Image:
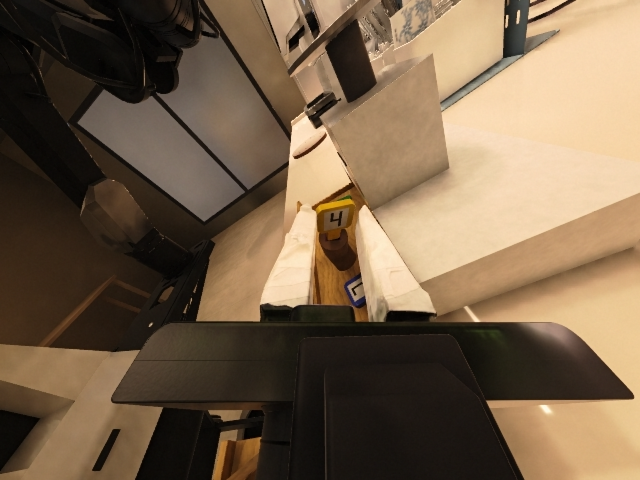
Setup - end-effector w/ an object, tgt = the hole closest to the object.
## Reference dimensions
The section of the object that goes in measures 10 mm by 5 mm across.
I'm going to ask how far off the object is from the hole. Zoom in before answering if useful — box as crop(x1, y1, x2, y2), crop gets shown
crop(270, 170, 370, 270)
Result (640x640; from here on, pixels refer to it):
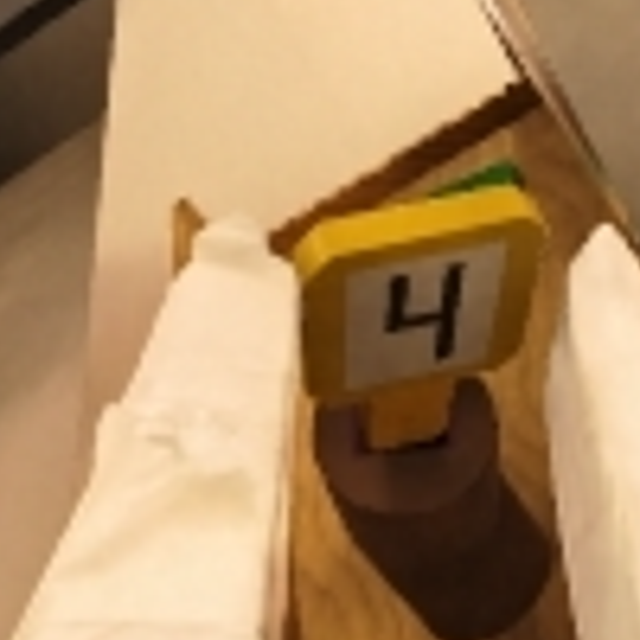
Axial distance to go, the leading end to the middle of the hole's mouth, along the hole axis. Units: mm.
2.2 mm
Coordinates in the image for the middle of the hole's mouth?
(402, 426)
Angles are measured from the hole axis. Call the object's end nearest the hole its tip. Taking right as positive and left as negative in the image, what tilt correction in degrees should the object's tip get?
10°
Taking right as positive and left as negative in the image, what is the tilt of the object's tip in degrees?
-10°
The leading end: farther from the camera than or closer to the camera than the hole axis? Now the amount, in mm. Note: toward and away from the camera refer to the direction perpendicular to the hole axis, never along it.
closer, 2.2 mm
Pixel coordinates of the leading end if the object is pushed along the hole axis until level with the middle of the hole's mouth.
(403, 442)
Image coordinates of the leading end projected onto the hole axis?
(401, 419)
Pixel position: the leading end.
(401, 435)
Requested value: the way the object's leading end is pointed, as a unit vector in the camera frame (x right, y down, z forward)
[0.00, 0.55, 0.84]
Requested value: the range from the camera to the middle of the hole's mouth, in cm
15.4 cm
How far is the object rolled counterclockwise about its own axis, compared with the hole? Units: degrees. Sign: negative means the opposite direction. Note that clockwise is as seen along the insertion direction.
14
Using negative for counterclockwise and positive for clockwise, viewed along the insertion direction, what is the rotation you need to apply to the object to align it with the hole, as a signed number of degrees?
+14°
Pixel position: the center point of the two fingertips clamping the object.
(415, 257)
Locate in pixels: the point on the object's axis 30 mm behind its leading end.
(417, 278)
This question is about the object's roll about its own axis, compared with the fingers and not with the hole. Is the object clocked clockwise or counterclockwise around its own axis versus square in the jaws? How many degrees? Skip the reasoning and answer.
counterclockwise, 16 degrees
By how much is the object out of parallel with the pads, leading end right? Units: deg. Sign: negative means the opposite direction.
0
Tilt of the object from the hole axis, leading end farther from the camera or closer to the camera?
closer
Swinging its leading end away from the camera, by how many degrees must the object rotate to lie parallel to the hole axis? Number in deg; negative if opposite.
9
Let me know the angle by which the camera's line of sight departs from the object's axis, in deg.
34 degrees
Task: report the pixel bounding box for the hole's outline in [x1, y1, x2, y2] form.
[358, 400, 448, 453]
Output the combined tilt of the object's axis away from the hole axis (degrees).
14 degrees
